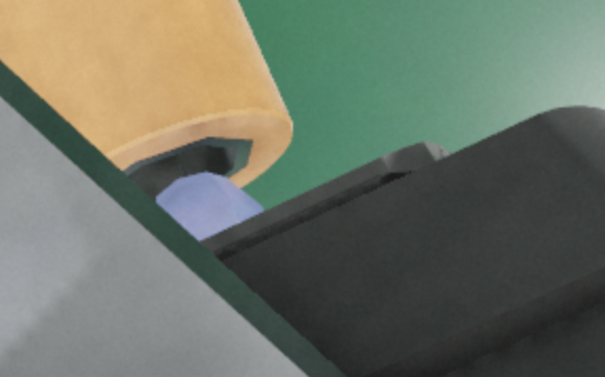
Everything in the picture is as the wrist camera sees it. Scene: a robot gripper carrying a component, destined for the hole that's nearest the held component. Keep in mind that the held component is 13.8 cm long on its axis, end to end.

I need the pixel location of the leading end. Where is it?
[192, 194]

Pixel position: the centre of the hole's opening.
[168, 182]

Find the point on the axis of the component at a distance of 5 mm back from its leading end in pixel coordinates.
[203, 227]

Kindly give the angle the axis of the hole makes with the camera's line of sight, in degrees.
72°

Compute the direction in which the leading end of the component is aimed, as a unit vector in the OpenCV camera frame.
[-0.31, -0.72, 0.61]

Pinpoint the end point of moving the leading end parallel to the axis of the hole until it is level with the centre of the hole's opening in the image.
[186, 179]

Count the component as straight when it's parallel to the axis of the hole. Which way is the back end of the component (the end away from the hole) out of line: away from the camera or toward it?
Toward it

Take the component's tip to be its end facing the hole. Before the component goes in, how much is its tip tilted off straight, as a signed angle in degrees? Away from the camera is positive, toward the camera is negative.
+14°

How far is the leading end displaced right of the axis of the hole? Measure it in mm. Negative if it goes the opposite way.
2.2

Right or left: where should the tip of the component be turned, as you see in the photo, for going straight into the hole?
left

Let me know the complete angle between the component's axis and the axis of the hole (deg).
14°
